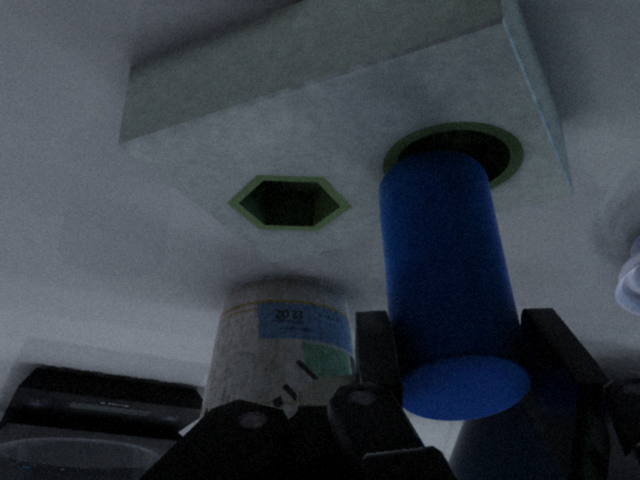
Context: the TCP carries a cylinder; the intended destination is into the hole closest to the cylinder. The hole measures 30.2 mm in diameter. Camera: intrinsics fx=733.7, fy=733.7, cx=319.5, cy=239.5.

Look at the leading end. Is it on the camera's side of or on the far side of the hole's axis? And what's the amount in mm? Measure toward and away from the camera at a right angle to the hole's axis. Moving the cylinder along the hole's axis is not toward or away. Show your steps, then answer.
Leading end at [432, 189], hole at [452, 163]
Gap along the axis ≈ 5.3 mm
Pushed straight in, it lands at [431, 172]
Its miss has a component of 7.3 px away from the camera
Scale that way ≈ 2.0 px/mm
Offset = 7.3 / 2.0 = 3.6 mm
=> 3.6 mm to the far side
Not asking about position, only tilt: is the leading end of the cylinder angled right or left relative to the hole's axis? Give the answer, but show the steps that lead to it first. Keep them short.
Leading end at [432, 189]
50 mm back along its center line: [458, 348]
If it were straight, that would be at [446, 369]
The difference has a component of 13.9 px right
At about 4.39 px/mm, that's 13.9 / 4.39 = 3.2 mm
Its tail end leans asin(3.2 / 50) = 4° that way, so its leading end points left
=> left
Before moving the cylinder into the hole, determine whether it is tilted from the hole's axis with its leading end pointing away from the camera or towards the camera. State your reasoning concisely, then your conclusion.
If it were straight, the cylinder would be seen about 59° from end-on
It's seen about 46° from end-on
Its tail end leans 59 - 46 = 13° towards the camera, so its leading end points away from the camera
=> away
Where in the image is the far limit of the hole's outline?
[454, 192]
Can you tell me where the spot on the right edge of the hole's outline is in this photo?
[510, 157]
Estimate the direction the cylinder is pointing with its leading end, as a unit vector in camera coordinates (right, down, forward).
[-0.01, -0.76, 0.65]
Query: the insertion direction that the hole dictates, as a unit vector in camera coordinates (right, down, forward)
[0.01, -0.89, 0.46]
